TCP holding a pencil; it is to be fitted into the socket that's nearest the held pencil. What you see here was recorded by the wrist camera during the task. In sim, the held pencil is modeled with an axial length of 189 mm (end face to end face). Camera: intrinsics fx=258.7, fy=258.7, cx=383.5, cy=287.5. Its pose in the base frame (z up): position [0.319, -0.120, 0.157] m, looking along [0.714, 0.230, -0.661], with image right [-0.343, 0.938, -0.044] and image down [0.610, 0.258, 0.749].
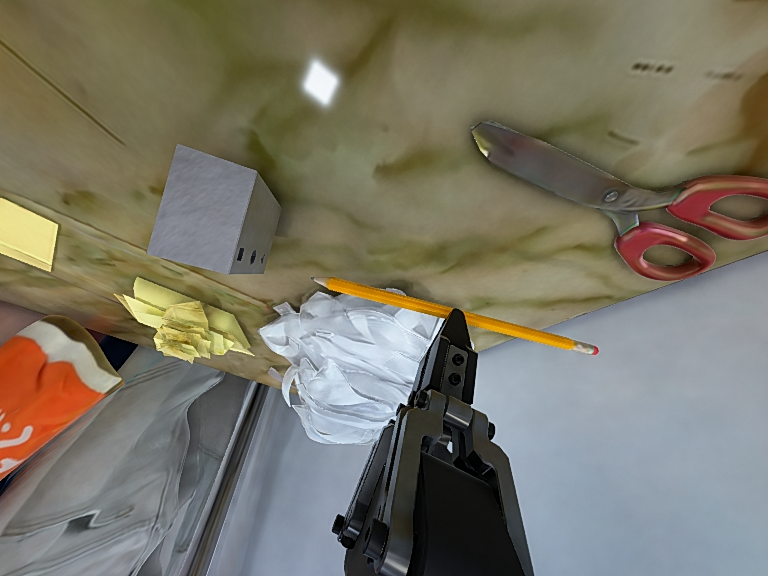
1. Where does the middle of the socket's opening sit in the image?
(253, 257)

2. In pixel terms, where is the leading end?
(310, 278)

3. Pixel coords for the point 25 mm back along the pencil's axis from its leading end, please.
(352, 288)

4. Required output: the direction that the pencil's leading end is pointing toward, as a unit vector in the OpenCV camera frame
[-0.96, -0.25, -0.10]

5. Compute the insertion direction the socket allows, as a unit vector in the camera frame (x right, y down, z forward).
[-0.94, -0.26, -0.23]

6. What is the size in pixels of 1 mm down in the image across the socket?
1.8

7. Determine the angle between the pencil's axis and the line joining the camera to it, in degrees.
80.0°

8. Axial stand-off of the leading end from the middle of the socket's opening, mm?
33 mm

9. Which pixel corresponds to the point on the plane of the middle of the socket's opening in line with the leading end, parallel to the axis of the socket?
(251, 262)

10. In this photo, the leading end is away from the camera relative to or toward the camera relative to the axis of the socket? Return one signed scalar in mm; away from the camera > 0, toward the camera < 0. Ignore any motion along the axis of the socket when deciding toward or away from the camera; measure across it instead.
0

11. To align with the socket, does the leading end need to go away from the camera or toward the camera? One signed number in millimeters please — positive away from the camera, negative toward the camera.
0

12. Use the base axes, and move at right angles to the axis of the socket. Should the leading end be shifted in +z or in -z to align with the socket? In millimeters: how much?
-z, 2 mm

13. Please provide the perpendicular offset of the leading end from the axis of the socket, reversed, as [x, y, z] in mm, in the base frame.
[-1.6, 0.0, -2.4]

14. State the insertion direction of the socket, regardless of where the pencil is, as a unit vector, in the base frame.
[0.00, -1.00, 0.00]

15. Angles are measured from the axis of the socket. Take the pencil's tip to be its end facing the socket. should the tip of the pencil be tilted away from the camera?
no

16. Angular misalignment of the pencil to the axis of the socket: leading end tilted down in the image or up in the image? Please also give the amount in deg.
down, 0.6°

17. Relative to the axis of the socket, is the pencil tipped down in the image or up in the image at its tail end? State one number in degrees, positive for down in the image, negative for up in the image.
-0.6

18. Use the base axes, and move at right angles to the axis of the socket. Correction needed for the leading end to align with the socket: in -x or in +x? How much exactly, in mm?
-x, 2 mm
